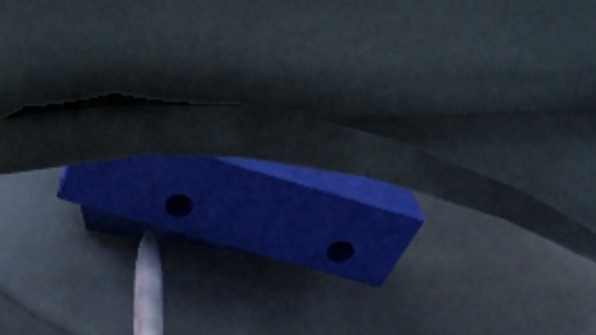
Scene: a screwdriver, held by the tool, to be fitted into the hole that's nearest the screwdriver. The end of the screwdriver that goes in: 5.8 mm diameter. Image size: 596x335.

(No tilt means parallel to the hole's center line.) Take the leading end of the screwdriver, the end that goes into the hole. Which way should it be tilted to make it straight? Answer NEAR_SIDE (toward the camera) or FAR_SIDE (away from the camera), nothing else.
NEAR_SIDE
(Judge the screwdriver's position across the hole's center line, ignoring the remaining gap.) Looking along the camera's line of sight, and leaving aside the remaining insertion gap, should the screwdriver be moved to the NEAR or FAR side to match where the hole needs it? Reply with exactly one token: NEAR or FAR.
NEAR
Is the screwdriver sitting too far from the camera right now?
Yes
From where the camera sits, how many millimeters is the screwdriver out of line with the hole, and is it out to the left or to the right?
7 mm, to the left
